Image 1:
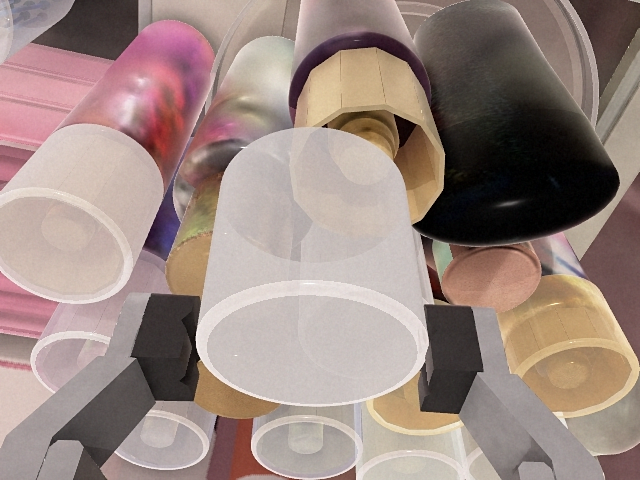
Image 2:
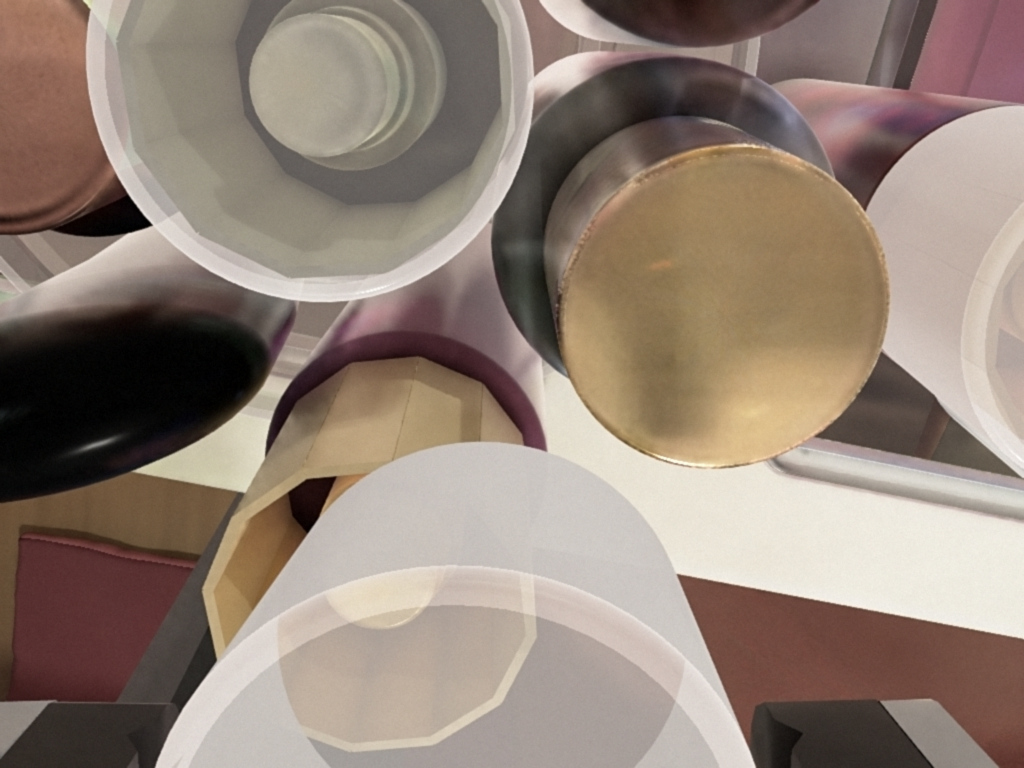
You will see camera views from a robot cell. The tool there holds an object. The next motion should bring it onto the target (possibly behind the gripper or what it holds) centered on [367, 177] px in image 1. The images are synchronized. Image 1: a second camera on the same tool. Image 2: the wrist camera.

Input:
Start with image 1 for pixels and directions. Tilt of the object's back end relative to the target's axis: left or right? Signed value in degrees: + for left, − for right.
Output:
0
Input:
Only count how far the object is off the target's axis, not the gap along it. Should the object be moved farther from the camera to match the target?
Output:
No
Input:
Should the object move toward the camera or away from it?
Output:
toward
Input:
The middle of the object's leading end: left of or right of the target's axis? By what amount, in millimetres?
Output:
Left, 15 mm
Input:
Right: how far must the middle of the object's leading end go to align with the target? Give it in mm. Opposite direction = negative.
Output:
15
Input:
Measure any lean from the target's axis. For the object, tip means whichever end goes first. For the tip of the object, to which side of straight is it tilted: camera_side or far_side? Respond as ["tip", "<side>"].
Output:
["tip", "camera_side"]
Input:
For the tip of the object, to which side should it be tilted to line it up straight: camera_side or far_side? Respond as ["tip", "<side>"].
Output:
["tip", "far_side"]
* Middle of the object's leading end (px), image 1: [313, 202]
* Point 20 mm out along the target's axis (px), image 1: [371, 219]
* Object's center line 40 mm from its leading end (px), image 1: [309, 332]
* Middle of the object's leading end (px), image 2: [482, 641]
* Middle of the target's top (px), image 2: [370, 614]
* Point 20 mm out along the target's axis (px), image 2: [348, 710]
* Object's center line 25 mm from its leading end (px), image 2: [474, 744]
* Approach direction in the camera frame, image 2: [-0.01, -0.32, 0.95]
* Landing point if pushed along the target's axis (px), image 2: [483, 599]
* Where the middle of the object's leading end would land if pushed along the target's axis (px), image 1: [314, 183]
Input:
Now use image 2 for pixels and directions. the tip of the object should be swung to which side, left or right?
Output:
left
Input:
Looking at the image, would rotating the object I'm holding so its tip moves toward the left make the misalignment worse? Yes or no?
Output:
No
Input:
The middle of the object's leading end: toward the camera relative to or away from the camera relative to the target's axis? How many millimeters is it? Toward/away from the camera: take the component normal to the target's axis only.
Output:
Toward, 4 mm
